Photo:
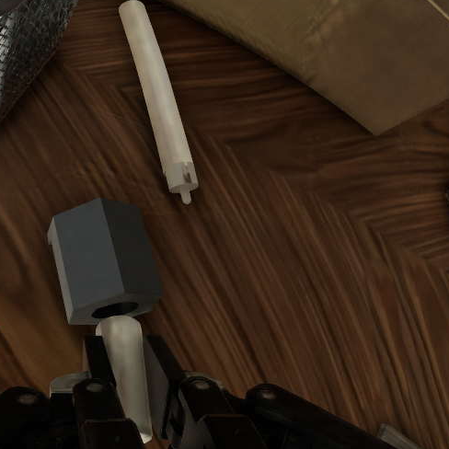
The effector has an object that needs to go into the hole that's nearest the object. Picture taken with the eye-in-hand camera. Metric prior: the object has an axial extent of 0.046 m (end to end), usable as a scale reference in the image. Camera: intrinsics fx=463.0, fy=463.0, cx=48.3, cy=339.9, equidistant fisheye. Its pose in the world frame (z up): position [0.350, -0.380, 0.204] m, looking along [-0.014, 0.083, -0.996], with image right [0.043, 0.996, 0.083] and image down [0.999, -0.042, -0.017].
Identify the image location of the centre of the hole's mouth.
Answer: (114, 310)

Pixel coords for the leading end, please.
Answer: (117, 326)

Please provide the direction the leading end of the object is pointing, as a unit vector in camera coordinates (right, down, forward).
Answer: [-0.01, -0.87, 0.50]

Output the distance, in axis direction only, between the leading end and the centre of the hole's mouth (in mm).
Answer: 6

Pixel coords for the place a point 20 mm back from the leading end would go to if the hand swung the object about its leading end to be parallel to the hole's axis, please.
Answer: (128, 376)

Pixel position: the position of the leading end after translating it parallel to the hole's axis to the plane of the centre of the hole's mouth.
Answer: (113, 310)

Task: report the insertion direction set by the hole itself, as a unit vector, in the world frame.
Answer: [-0.96, -0.12, -0.23]

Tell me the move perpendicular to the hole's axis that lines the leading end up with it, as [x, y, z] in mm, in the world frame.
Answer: [-0.1, 0.2, 0.3]

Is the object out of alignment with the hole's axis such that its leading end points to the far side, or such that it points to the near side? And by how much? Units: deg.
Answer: 18 degrees to the far side

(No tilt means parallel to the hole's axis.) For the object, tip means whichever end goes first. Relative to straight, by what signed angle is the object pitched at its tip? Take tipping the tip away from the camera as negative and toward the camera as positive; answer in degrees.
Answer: -18°

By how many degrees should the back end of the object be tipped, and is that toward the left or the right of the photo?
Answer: 6°, toward the right.

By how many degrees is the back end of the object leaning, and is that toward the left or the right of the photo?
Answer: 6°, toward the left.

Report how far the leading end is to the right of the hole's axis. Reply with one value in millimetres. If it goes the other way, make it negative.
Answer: 0

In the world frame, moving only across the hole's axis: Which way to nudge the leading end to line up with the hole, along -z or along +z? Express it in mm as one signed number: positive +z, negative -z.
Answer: 0
